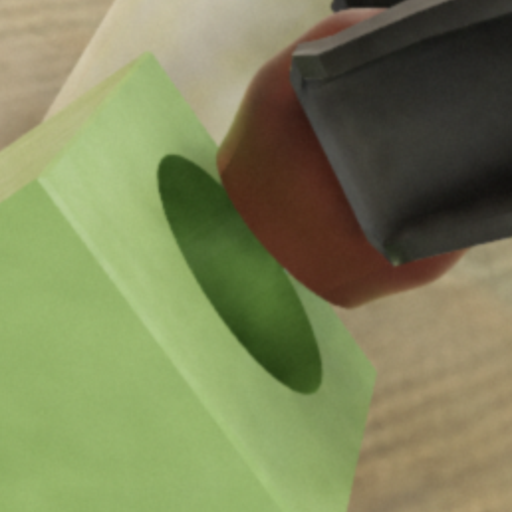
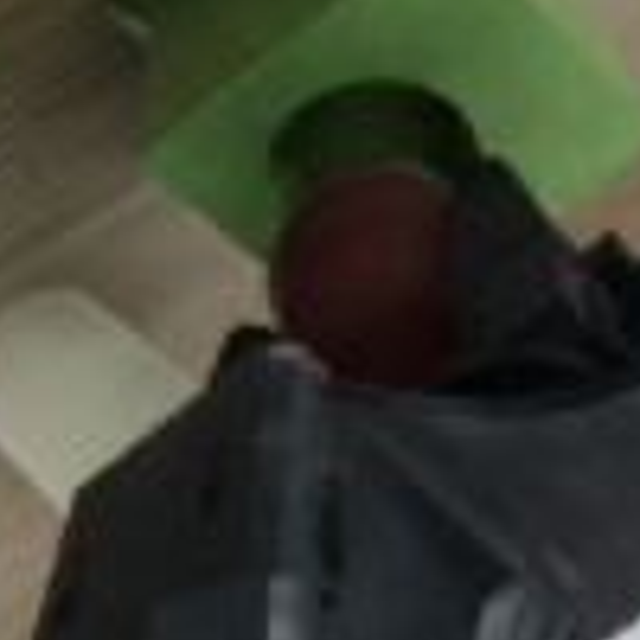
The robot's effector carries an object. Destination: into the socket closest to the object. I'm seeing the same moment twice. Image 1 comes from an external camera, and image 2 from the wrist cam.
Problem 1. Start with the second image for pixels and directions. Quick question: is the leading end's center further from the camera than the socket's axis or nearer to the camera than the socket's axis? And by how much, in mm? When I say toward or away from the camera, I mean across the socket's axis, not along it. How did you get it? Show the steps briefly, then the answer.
The second image: leading end at (362, 220), socket at (373, 171)
The first image: leading end at (291, 225), socket at (242, 273)
Let g be the gap along the axis, d the offset away from the second image's camera, and s the offset to the right in the second image
s ≈ -2.7 mm
In the second image it looks 6.7 mm out along the axis: 0.59 g + 0.81 d + 0.01 s = 6.7
In the first image it looks 8.1 mm out along the axis: 0.96 g + 0.11 d - 0.27 s = 8.1
Solving: g = 7.3 mm, d = 3.0 mm
Answer: 3.0 mm further

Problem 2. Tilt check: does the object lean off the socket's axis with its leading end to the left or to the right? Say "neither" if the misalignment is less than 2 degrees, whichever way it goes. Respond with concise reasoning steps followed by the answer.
Leading end at (362, 220)
30 mm back along its center line: (412, 375)
If it were straight, that would be at (383, 364)
The difference has a component of 27.4 px to the right
At about 7.76 px/mm, that's 27.4 / 7.76 = 3.5 mm
Its rear end leans asin(3.5 / 30) = 7° that way, so its leading end points to the left
Answer: Left

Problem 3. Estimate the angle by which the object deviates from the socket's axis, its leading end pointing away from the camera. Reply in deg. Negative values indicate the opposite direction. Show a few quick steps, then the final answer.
If it were straight, the object would be seen about 38° from end-on
It's seen about 44° from end-on
Its rear end leans 44 - 38 = 6° further from the camera, so its leading end points nearer to the camera
Answer: -6
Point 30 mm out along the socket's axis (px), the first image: (454, 138)
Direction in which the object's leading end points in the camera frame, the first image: [-0.72, 0.59, 0.37]
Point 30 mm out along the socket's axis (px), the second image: (395, 305)
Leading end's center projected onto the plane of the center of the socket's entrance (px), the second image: (358, 190)
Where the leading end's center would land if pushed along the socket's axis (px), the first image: (242, 257)
